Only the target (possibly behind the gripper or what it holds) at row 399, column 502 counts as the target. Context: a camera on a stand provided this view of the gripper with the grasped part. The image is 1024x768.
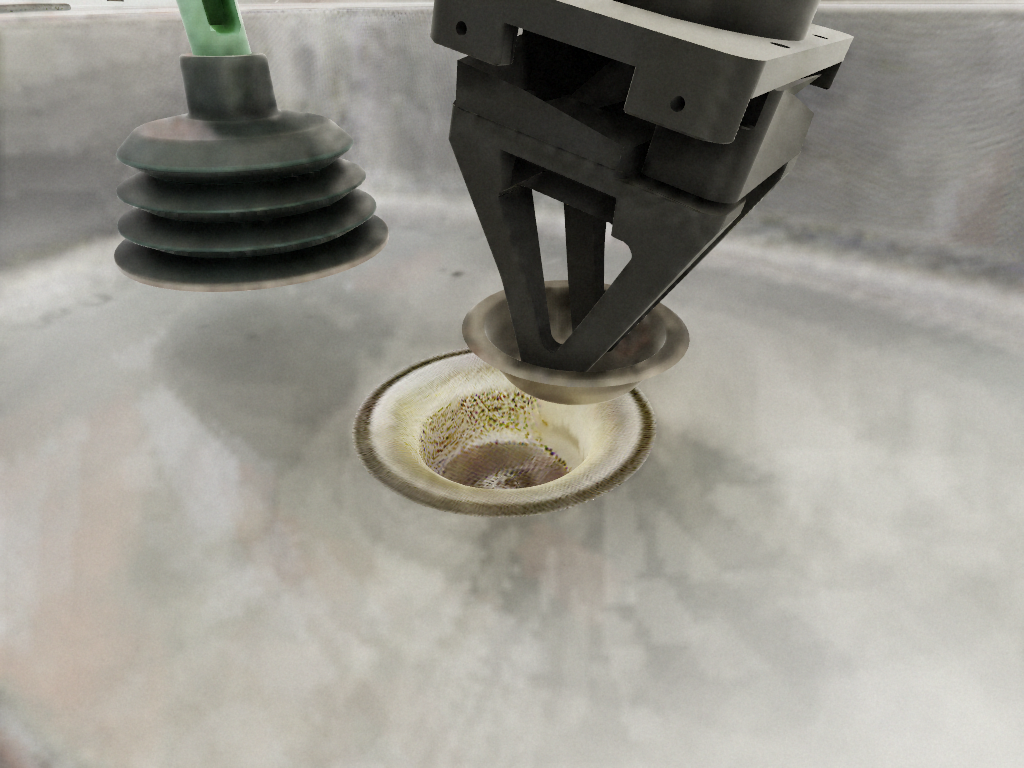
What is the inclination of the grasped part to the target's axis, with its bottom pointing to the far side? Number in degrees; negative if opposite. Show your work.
If it were straight, the grasped part would be seen about 60° from end-on
It's seen about 59° from end-on
Its back end leans 60 - 59 = 1° to the near side, so its bottom points to the far side
Answer: +1

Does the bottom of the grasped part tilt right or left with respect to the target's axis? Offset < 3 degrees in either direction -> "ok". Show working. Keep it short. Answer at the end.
Bottom at (571, 372)
10 mm back along its center line: (573, 345)
If it were straight, that would be at (572, 345)
The difference has a component of 0.8 px right
At about 3.18 px/mm, that's 0.8 / 3.18 = 0.3 mm
Its back end leans asin(0.3 / 10) = 2° that way, so its bottom points left
Answer: ok

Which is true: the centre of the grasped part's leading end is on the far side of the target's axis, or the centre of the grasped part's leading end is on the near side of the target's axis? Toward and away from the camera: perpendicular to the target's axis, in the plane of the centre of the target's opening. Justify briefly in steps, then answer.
Bottom at (571, 372), target at (502, 399)
Gap along the axis ≈ 3.3 mm
Pushed straight in, it lands at (570, 381)
Its miss has a component of 19.1 px to the far side
Scale that way ≈ 1.65 px/mm
Offset = 19.1 / 1.65 = 11.6 mm
Answer: far side
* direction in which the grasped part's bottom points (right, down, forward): [-0.01, 0.84, 0.54]
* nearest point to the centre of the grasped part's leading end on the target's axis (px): (502, 390)
